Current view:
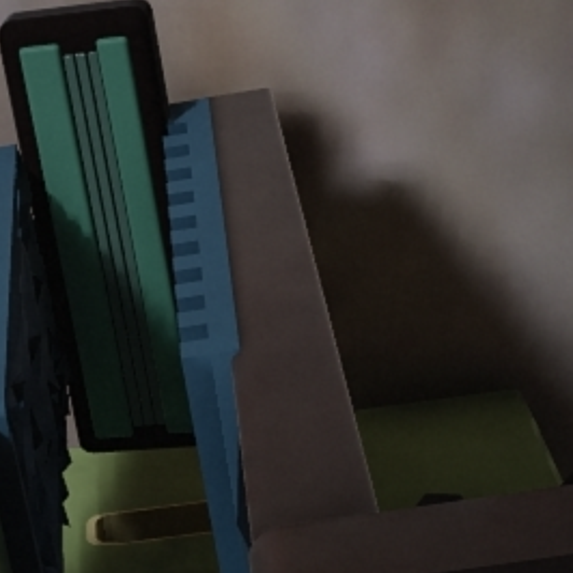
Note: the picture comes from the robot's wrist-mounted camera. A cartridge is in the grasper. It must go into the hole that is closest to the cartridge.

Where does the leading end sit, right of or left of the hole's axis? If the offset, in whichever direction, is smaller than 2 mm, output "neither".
neither
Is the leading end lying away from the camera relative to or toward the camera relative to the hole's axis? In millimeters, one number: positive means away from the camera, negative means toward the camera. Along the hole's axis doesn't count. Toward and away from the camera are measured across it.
1.8
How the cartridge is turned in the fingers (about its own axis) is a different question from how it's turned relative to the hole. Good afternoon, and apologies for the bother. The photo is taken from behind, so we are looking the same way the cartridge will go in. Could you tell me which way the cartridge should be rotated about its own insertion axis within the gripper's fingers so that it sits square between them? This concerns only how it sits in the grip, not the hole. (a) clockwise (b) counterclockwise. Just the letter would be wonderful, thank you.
b
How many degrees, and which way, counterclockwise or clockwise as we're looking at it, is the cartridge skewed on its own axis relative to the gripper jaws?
10 degrees clockwise
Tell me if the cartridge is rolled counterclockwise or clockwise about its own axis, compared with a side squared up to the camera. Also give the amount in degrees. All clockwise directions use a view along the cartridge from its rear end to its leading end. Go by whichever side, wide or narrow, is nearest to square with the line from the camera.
14° clockwise
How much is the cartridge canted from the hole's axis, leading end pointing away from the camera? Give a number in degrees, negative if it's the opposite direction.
4
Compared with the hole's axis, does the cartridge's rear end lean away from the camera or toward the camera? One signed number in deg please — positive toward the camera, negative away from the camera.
4
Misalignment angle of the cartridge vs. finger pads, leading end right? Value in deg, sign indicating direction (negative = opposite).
0
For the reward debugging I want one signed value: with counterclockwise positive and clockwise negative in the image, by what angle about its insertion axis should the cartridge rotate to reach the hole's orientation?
11°
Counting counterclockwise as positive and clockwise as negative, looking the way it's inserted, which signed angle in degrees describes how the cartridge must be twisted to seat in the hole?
11°
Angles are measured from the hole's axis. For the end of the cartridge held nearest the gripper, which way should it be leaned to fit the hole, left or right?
right
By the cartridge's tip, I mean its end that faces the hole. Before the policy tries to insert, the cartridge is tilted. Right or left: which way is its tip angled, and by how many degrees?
Right, 2 degrees
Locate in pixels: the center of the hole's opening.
(171, 521)
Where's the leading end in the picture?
(152, 441)
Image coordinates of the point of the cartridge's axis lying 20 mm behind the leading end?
(114, 234)
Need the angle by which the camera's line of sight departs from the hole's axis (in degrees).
64
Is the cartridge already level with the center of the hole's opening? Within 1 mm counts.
No
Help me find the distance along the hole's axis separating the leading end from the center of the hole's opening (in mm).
7.0
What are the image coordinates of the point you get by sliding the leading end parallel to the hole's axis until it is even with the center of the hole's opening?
(163, 513)
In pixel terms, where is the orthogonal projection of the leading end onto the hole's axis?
(160, 448)
